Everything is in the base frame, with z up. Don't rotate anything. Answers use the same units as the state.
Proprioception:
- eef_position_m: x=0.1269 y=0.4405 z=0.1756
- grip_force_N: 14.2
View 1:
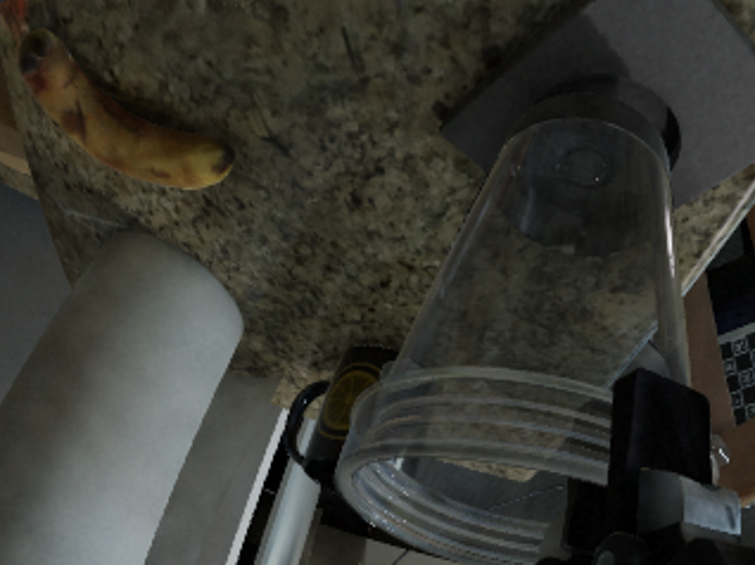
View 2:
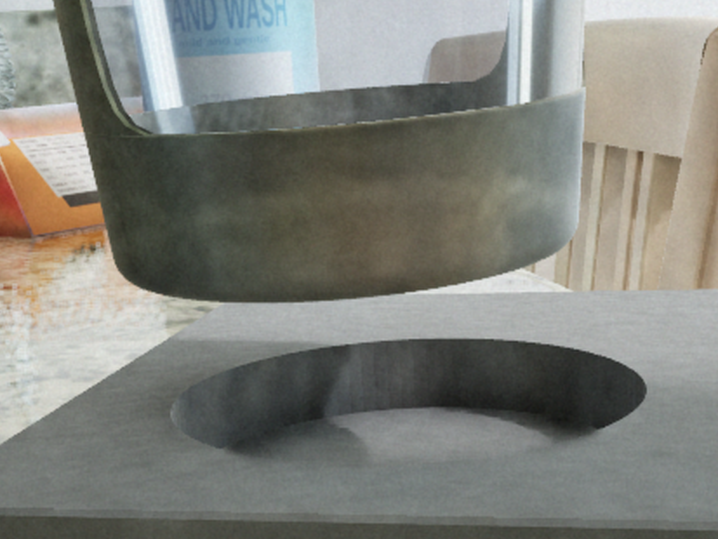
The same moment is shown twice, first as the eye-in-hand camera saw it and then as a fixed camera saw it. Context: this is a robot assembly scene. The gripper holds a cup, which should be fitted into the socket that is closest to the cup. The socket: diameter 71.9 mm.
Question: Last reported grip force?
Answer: 14.2 N
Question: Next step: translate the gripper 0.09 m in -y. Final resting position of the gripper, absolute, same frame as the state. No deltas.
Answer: x=0.1269 y=0.3505 z=0.1756
